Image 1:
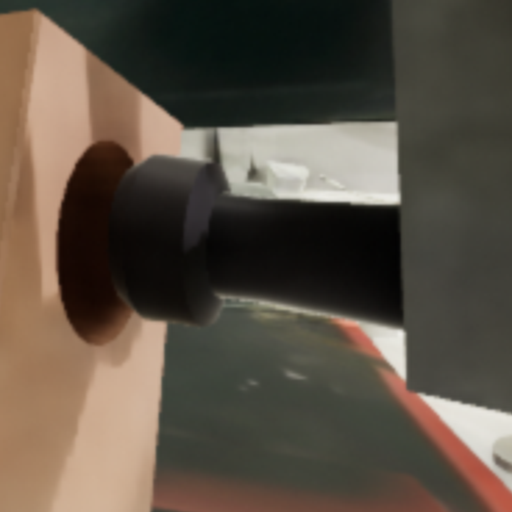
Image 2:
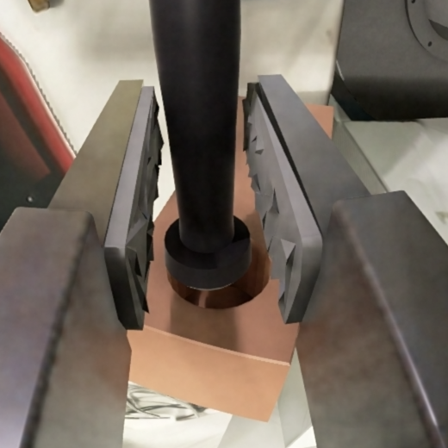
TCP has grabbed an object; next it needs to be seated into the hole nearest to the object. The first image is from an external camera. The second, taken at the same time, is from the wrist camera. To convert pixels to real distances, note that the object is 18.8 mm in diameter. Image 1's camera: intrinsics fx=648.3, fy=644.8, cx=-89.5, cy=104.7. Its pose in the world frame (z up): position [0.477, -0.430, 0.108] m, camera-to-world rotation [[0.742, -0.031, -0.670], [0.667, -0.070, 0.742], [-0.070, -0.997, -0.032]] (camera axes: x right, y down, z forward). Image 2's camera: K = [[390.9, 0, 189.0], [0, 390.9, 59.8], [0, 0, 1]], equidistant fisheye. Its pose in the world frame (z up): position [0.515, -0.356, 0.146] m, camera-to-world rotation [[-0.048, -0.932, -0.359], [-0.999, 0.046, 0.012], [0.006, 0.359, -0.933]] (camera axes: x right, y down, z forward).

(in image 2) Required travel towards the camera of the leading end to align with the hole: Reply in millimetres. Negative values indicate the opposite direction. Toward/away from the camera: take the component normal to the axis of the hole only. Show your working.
Image 2: leading end at (208, 262), hole at (218, 266)
Image 1: leading end at (136, 233), hole at (107, 240)
Let g be the gap along the axis, d the offset away from image 2's camera, and s the offset to the right in image 2
s ≈ -2.3 mm
In image 2 it looks 1.0 mm out along the axis: 0.62 g + 0.78 d + 0.02 s = 1.0
In image 1 it looks 3.2 mm out along the axis: 0.91 g + 0.1 d - 0.41 s = 3.2
Solving: g = 2.6 mm, d = -0.7 mm
Final answer: -0.7
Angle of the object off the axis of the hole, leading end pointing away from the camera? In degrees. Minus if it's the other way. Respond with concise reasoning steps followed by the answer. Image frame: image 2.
If it were straight, the object would be seen about 39° from end-on
It's seen about 41° from end-on
Its tail end leans 41 - 39 = 2° farther from the camera, so its leading end points closer to the camera
Final answer: -2
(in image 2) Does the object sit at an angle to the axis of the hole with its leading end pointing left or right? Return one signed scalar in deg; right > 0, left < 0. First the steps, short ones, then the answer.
Leading end at (208, 262)
50 mm back along its center line: (196, 44)
If it were straight, that would be at (201, 46)
The difference has a component of 4.6 px left
At about 6.41 px/mm, that's 4.6 / 6.41 = 0.7 mm
Its tail end leans asin(0.7 / 50) = 1° that way, so its leading end points right
Final answer: 1
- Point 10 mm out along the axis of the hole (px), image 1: (195, 251)
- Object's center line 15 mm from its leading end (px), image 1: (281, 251)
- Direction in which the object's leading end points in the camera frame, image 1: [-0.75, 0.01, 0.66]
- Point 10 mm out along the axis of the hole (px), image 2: (218, 238)
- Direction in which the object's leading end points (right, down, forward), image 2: [0.06, 0.94, 0.33]
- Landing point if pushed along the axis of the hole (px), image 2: (208, 269)
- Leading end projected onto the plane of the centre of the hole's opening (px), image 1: (115, 231)
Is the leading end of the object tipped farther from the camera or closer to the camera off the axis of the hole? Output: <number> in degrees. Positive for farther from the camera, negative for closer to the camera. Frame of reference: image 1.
-1
